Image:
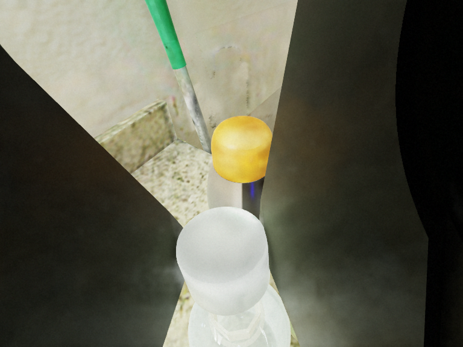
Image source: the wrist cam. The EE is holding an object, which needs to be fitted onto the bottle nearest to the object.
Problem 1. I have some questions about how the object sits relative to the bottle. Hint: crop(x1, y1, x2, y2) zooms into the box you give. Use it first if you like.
crop(150, 177, 320, 347)
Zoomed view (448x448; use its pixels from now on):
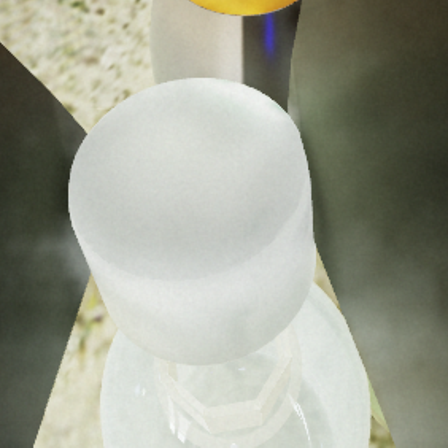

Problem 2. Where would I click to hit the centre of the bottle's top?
(222, 337)

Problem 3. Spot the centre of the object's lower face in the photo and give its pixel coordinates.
(206, 249)

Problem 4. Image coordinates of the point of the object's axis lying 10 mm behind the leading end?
(196, 206)

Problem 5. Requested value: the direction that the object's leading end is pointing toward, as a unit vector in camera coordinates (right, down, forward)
[0.12, 0.78, 0.61]

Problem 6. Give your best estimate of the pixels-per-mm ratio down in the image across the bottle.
6.6

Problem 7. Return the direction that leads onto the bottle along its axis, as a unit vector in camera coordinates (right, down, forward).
[0.07, 0.66, 0.75]

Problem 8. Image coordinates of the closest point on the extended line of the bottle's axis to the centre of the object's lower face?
(207, 272)

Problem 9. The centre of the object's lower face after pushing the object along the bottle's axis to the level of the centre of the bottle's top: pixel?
(220, 319)

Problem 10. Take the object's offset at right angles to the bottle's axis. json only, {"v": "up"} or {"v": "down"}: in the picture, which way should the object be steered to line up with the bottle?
{"v": "down"}

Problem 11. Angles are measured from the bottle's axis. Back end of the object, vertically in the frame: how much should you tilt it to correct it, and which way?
10°, down

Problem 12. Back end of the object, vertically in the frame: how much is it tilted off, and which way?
10°, up
